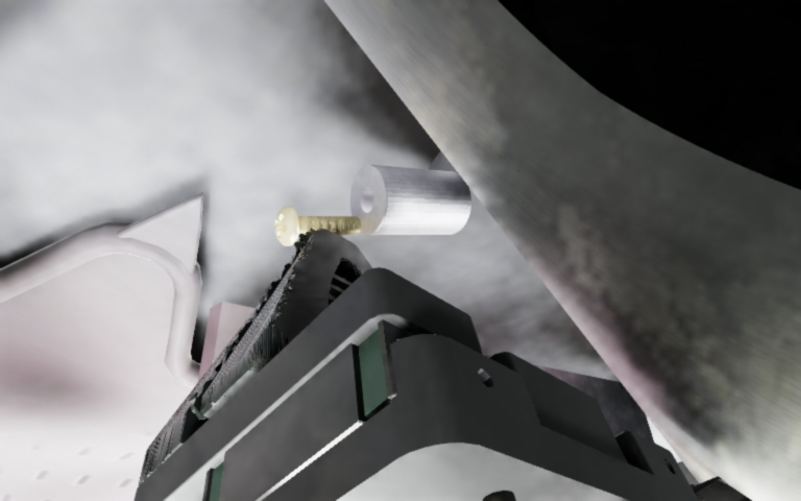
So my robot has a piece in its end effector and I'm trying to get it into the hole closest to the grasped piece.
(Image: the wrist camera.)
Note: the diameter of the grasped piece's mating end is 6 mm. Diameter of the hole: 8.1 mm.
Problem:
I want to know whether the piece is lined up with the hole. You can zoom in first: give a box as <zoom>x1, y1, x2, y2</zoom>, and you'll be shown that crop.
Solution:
<zoom>240, 150, 390, 300</zoom>
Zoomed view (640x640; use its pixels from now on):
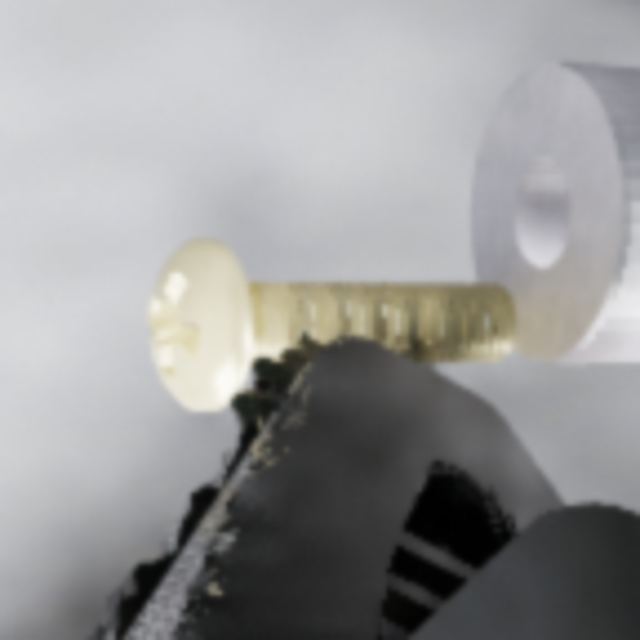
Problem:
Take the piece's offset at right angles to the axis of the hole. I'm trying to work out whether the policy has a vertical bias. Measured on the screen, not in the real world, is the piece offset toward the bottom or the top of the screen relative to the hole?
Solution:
Bottom
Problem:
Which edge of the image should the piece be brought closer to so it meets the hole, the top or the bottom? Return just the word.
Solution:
top
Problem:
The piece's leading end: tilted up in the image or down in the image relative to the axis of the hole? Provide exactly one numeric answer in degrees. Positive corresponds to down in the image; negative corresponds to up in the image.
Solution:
-1
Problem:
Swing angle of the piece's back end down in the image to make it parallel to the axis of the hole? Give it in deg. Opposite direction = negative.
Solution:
-1
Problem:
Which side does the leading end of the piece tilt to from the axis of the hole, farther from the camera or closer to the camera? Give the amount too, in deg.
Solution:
farther, 6°
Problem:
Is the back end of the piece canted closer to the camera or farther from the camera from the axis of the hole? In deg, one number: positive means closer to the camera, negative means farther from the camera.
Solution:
6
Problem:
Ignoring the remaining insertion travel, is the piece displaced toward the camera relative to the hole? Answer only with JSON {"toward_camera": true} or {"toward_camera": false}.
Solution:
{"toward_camera": false}
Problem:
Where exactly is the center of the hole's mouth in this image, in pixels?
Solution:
(542, 212)
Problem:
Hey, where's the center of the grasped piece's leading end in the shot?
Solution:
(494, 322)
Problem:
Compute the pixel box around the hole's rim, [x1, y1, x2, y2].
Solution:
[514, 157, 570, 267]
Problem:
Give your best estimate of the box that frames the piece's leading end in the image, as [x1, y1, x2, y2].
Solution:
[471, 283, 517, 361]
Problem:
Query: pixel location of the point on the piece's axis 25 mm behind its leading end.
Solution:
(203, 325)
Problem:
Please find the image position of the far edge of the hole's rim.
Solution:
(514, 213)
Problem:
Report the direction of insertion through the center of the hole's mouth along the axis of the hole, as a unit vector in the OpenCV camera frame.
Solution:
[0.82, -0.02, 0.57]
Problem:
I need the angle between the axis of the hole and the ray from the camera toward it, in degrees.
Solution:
59°
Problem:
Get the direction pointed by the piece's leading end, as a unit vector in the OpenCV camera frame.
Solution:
[0.75, -0.04, 0.66]
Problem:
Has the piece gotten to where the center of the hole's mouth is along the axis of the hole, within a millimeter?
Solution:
yes
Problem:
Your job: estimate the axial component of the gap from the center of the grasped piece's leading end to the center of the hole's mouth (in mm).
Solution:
0.4 mm
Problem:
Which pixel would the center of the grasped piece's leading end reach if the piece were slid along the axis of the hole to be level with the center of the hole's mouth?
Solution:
(499, 322)
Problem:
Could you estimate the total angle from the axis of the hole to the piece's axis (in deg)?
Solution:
6°
